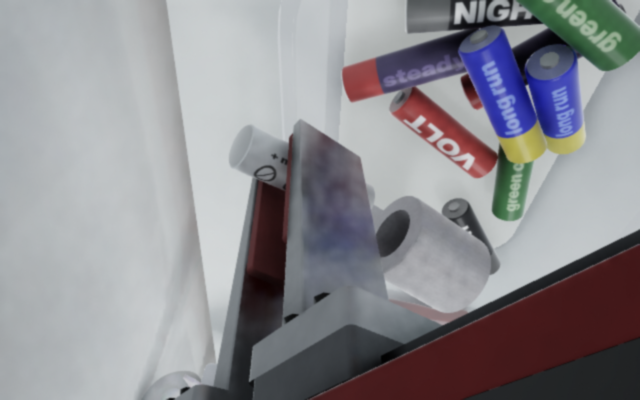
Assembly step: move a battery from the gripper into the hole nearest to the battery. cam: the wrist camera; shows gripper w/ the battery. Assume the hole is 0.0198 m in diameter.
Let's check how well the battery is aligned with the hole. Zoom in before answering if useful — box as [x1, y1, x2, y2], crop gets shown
[230, 100, 470, 340]
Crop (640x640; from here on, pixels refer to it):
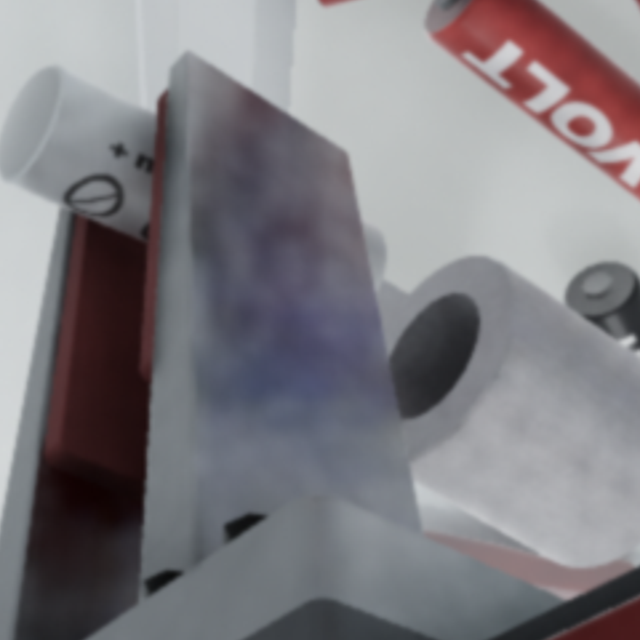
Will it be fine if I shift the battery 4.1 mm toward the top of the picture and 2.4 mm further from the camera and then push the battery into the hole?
No. That move goes the wrong way. Tilt the battery's back end 6° toward the top of the picture and 13° further from the camera, pivoting on its leading end. Move the battery 4.1 mm toward the bottom of the picture and 2.4 mm further from the camera. Then guide it straight in.
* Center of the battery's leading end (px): (360, 276)
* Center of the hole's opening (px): (428, 355)
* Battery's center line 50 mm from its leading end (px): (26, 121)
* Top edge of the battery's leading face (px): (382, 233)
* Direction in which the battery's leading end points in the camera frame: [0.78, 0.34, 0.53]
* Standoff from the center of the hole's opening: 16.4 mm
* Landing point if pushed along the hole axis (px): (452, 334)
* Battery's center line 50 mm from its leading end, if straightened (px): (31, 67)
